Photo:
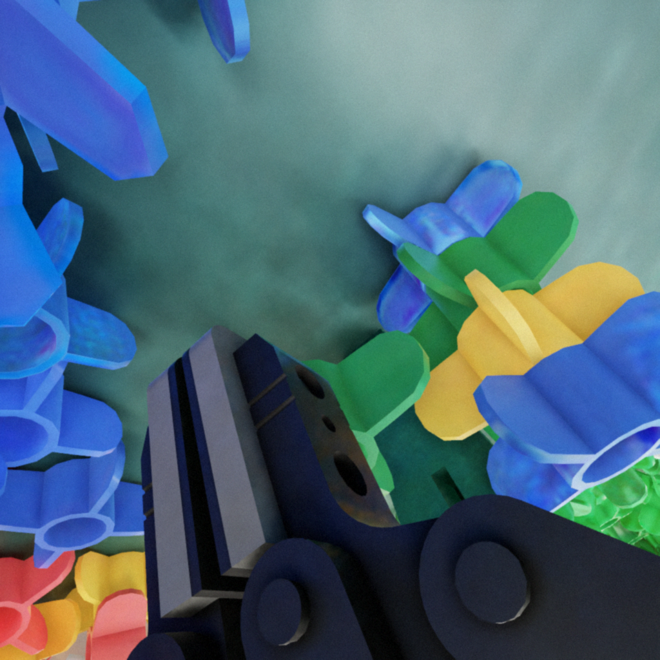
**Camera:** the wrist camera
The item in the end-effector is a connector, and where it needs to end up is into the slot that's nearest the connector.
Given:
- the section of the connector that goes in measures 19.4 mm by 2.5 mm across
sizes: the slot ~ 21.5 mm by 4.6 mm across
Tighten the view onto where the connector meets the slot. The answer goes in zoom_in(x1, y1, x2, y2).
zoom_in(280, 350, 510, 580)
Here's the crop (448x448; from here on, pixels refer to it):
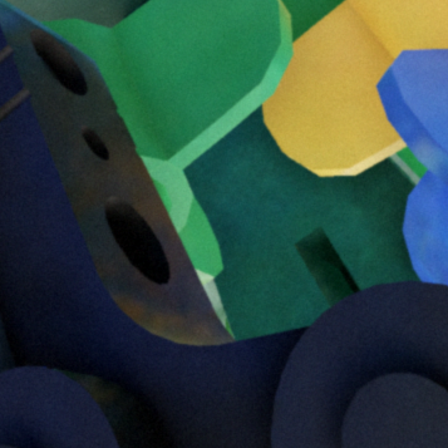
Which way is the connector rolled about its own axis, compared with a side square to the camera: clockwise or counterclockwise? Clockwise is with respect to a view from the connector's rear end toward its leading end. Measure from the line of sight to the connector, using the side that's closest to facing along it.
clockwise
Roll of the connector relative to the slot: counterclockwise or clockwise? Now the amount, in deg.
clockwise, 1°
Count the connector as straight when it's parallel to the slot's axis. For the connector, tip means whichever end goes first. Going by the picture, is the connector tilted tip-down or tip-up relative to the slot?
tip-down
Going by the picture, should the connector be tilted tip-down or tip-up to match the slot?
tip-up
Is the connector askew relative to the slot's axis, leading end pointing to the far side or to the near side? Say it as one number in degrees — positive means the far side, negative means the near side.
-5
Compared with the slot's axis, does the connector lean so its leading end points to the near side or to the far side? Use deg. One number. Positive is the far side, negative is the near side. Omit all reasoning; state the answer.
-5
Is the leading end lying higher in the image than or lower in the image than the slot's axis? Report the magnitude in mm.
higher, 0.2 mm
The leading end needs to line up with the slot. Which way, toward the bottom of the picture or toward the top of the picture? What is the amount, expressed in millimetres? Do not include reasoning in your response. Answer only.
down, 0.2 mm
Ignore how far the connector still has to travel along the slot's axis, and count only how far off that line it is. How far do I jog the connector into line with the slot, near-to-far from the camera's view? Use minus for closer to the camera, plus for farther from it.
-13.3 mm
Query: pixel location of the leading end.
(204, 234)
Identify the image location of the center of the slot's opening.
(348, 304)
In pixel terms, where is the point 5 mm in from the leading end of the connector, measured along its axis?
(183, 222)
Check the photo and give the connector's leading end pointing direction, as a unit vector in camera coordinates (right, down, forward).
[0.60, 0.51, 0.62]
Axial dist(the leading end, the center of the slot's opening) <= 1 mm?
no
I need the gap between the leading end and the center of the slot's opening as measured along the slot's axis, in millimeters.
17.8 mm
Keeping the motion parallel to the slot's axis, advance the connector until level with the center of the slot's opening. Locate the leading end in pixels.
(264, 263)
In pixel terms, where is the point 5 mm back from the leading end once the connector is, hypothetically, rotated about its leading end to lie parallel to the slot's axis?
(185, 225)
